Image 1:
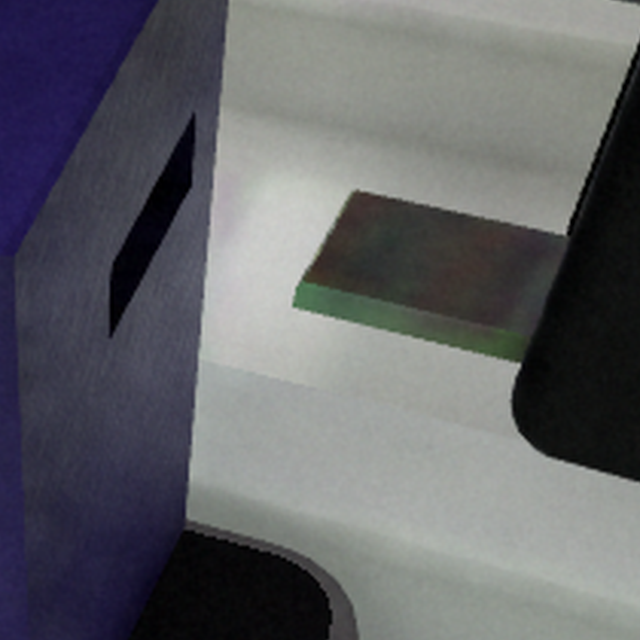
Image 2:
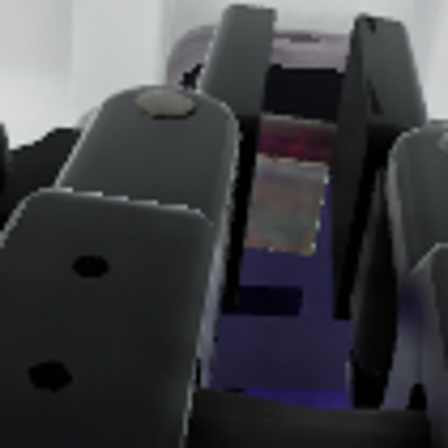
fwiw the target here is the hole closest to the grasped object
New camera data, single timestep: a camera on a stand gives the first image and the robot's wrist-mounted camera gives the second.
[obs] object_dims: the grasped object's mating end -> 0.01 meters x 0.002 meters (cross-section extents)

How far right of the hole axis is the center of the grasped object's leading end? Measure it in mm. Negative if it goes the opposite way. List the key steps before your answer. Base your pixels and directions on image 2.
Leading end at (277, 248), hole at (257, 300)
Gap along the axis ≈ 11.7 mm
Pushed straight in, it lands at (267, 312)
Its miss has a component of 11.7 px right
Scale that way ≈ 6.7 px/mm
Offset = 11.7 / 6.7 = 1.7 mm
=> 1.7
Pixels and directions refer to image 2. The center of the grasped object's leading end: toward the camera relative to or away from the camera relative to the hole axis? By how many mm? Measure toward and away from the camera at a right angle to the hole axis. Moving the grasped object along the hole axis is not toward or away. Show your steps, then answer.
Image 2: leading end at (277, 248), hole at (257, 300)
Image 1: leading end at (322, 246), hole at (152, 225)
Let g be the gap along the axis, d the offset away from image 2's camera, and s the offset to the right in image 2
s ≈ 1.8 mm
In image 2 it looks 7.7 mm out along the axis: 0.79 g + 0.61 d = 7.7
In image 1 it looks -1.0 mm across the axis (down is positive): 0.8 d + 0.61 s = -1.0
Solving: g = 11.8 mm, d = -2.6 mm
=> 2.6 mm toward
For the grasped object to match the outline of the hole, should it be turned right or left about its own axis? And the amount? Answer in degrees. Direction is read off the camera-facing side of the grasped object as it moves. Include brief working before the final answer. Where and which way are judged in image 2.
Across its leading end, its midline runs from (242, 243) to (312, 252)
Matched to the hole, that would run from (242, 246) to (312, 250)
So it's rolled about 7° left
=> 7° right
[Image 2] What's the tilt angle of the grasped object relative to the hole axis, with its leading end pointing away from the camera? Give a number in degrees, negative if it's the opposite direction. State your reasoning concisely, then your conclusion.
If it were straight, the grasped object would be seen about 56° from end-on
It's seen about 56° from end-on
Its back end leans 56 - 56 = 0°
=> 0
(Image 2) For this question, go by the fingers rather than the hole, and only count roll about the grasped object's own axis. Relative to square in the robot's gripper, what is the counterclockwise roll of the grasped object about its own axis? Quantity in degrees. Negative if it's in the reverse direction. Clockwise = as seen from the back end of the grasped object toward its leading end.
1
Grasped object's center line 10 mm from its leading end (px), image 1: (482, 283)
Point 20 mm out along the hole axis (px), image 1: (454, 291)
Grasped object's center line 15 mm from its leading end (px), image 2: (293, 156)
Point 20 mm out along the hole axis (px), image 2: (273, 187)
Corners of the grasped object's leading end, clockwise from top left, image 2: (242, 239), (312, 248), (312, 256), (241, 247)
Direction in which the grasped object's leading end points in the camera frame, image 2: [-0.19, 0.84, 0.51]
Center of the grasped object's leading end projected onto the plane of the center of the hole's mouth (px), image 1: (146, 208)
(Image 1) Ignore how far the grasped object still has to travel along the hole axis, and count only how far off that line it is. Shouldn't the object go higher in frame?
No
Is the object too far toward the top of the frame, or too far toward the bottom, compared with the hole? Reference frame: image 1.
Too far toward the top
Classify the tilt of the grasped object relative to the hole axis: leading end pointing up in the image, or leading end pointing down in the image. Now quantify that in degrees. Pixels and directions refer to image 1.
1° up
